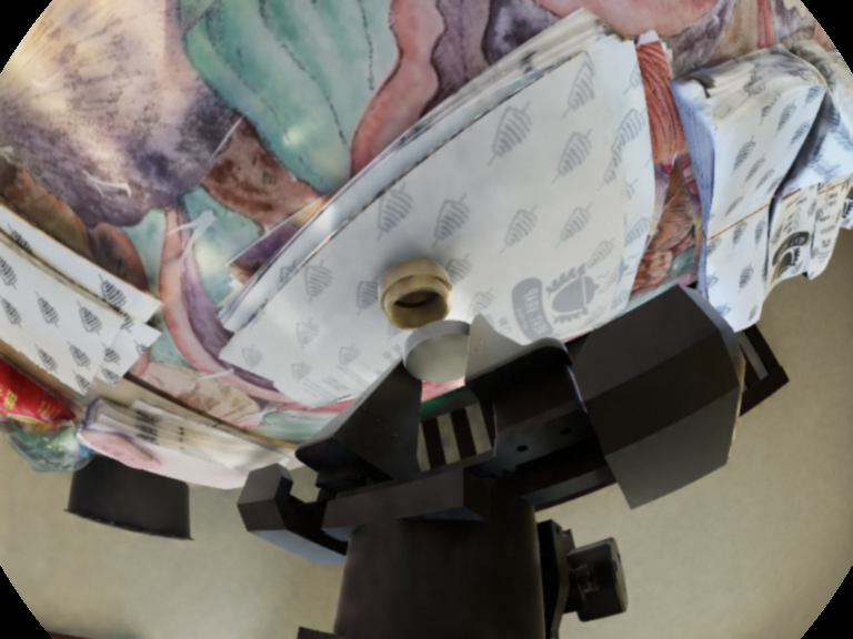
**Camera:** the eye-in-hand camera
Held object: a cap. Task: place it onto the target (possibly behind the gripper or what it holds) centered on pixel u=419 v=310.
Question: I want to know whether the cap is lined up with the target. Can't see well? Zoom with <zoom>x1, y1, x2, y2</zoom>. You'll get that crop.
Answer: <zoom>320, 230, 500, 410</zoom>
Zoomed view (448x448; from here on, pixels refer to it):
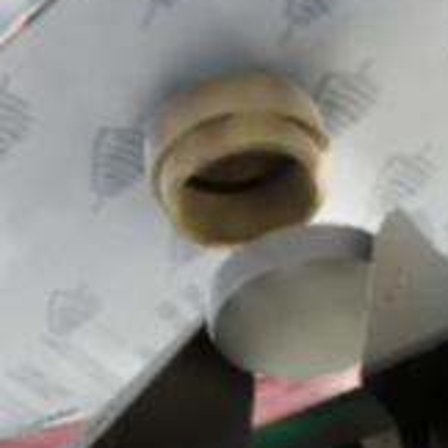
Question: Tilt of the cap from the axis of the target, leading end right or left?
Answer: right
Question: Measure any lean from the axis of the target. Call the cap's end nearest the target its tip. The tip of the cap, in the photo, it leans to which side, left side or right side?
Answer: right
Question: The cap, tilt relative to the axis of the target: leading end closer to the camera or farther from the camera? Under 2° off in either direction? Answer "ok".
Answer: farther
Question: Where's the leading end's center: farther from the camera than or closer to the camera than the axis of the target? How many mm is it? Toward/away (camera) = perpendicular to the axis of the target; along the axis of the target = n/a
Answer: farther, 6.2 mm
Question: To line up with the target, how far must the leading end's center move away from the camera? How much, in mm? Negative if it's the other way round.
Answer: -6.2
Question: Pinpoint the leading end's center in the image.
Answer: (306, 290)
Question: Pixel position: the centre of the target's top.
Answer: (246, 200)
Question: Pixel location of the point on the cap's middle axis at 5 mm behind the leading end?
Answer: (310, 310)
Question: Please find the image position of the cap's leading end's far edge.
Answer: (317, 345)
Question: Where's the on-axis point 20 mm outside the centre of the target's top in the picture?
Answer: (264, 280)
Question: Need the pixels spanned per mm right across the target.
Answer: 4.9
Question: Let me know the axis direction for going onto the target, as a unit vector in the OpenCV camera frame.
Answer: [-0.18, -0.78, 0.61]
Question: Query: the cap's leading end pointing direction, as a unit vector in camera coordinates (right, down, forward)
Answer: [-0.12, -0.72, 0.68]
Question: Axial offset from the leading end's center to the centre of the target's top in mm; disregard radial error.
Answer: 20.6 mm
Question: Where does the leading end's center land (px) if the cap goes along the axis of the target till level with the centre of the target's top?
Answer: (286, 210)
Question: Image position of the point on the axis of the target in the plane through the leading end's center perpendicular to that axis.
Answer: (264, 282)
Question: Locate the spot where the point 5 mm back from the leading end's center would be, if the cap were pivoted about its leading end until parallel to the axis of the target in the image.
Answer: (311, 311)
